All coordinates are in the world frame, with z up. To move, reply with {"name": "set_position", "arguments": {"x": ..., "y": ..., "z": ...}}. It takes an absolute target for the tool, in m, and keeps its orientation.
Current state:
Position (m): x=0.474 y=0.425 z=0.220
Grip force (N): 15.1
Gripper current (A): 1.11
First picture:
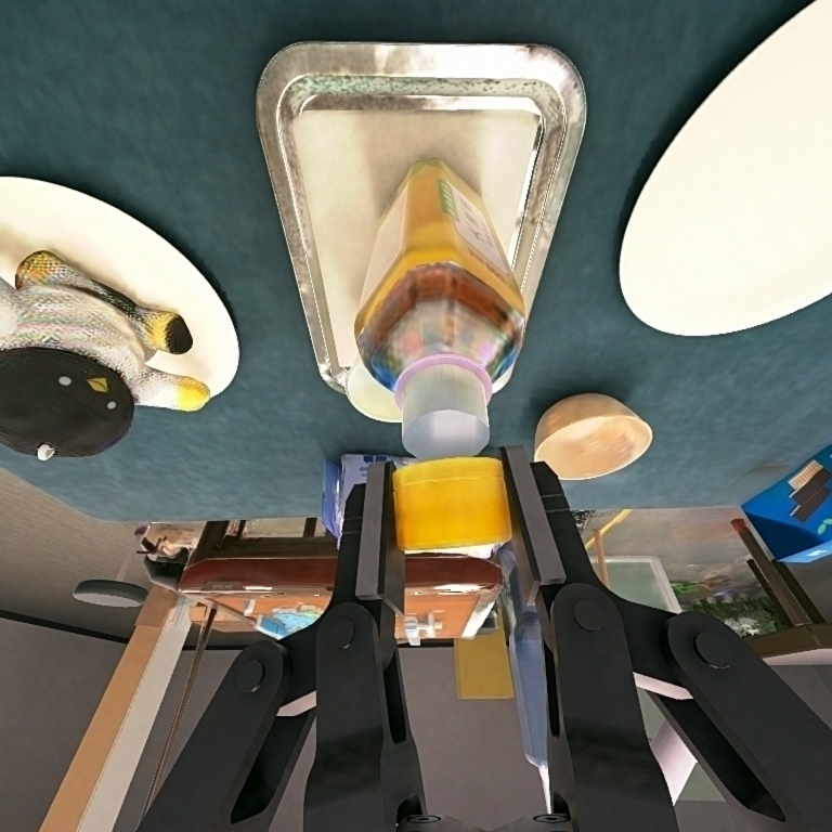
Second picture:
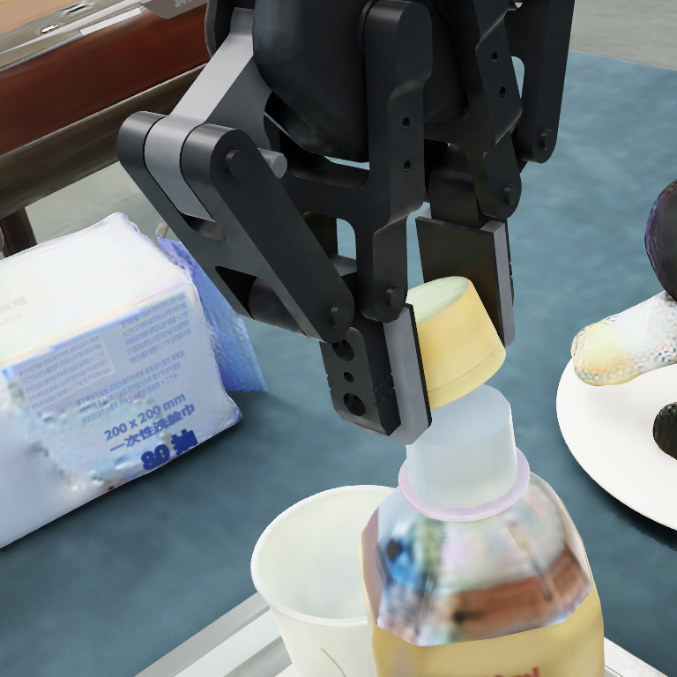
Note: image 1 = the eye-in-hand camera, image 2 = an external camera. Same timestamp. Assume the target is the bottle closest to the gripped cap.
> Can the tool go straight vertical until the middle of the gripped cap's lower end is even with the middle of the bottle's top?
{"name": "set_position", "arguments": {"x": 0.474, "y": 0.425, "z": 0.211}}
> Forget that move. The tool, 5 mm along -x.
{"name": "set_position", "arguments": {"x": 0.469, "y": 0.425, "z": 0.220}}
